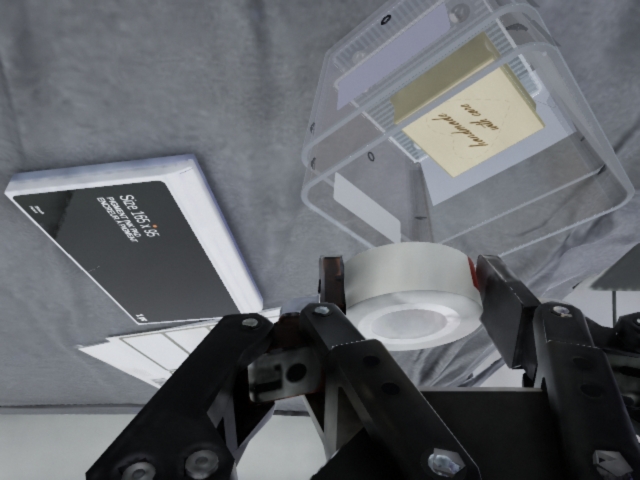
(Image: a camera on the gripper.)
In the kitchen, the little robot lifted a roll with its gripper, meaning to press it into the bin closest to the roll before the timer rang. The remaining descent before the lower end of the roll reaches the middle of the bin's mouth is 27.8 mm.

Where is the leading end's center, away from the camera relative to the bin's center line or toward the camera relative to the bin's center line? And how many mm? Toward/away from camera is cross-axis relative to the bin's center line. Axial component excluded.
away, 5.9 mm

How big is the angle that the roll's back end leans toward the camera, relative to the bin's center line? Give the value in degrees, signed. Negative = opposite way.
-1.9

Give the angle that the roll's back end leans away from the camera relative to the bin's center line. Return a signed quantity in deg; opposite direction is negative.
1.9

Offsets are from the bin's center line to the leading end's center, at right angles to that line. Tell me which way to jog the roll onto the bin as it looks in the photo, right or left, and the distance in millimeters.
Right, 30.6 millimeters

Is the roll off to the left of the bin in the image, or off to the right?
It's off to the left.
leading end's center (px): (402, 278)
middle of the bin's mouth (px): (468, 197)
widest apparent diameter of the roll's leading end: 141 px
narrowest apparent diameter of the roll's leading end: 66 px
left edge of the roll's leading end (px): (336, 289)
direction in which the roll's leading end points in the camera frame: [-0.01, -0.83, 0.55]
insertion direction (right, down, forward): [-0.02, -0.81, 0.58]
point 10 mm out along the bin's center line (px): (474, 217)
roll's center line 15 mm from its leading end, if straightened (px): (407, 314)
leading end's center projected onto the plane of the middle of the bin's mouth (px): (394, 221)
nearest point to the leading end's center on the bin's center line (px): (484, 256)
